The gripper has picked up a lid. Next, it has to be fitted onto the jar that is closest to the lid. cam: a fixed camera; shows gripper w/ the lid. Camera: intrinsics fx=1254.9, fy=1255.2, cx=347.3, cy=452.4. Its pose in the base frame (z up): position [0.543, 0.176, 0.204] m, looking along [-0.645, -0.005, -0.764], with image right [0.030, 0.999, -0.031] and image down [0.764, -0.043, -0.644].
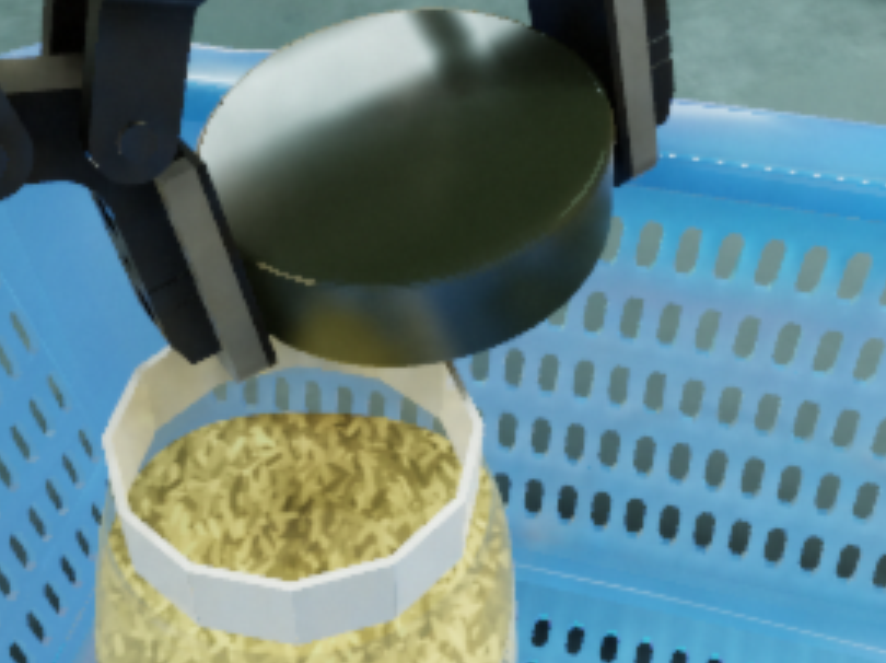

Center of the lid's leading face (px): (410, 219)
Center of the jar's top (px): (292, 431)
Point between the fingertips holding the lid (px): (424, 246)
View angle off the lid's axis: 47 deg
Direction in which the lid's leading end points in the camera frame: [0.15, 0.59, 0.79]
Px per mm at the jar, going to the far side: 5.0
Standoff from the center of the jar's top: 11.2 mm
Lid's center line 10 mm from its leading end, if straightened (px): (410, 168)
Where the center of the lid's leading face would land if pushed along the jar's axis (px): (410, 271)
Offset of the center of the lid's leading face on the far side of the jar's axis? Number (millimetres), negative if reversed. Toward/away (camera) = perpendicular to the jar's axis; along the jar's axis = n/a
34.9
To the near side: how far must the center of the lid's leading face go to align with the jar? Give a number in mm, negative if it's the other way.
34.9
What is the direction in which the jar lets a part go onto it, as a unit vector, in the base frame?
[0.00, 0.00, -1.00]
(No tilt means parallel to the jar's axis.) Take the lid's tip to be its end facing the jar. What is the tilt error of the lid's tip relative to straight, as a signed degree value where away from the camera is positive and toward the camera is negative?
+3°
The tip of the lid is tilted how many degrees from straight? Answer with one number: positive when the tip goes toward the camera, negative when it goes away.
-3°
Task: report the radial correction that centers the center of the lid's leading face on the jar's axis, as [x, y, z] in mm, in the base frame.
[34.8, -20.0, 0.0]
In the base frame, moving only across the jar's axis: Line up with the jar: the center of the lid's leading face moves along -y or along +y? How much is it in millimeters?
20.0 mm -y
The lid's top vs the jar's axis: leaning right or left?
Left
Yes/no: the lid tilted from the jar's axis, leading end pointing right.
Yes
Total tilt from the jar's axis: 8 deg
